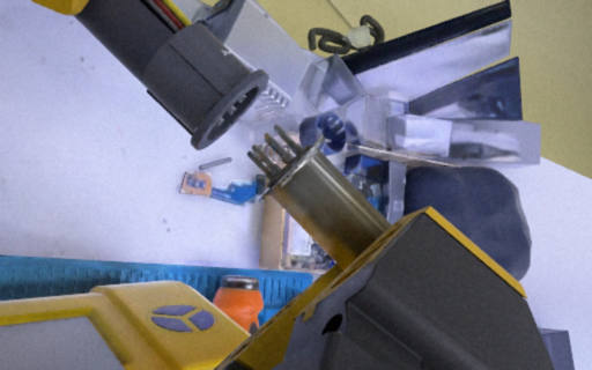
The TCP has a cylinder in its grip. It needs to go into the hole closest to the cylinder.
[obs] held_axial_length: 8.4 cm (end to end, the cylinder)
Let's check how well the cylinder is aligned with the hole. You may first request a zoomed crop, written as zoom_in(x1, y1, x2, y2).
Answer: zoom_in(130, 70, 370, 310)
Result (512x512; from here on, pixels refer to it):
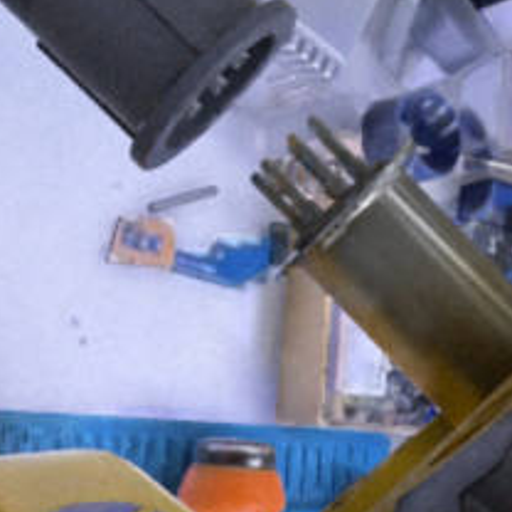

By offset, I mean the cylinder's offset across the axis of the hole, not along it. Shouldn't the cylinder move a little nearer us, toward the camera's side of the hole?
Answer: Yes

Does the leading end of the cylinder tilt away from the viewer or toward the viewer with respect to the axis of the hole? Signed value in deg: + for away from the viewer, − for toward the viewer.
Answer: -1
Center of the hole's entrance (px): (221, 92)
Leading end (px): (282, 145)
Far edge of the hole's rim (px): (230, 100)
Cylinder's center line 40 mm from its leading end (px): (470, 341)
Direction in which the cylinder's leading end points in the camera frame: [-0.70, -0.72, -0.04]
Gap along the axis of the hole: 9.8 mm
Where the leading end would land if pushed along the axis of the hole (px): (234, 98)
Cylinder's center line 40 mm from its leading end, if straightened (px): (477, 336)
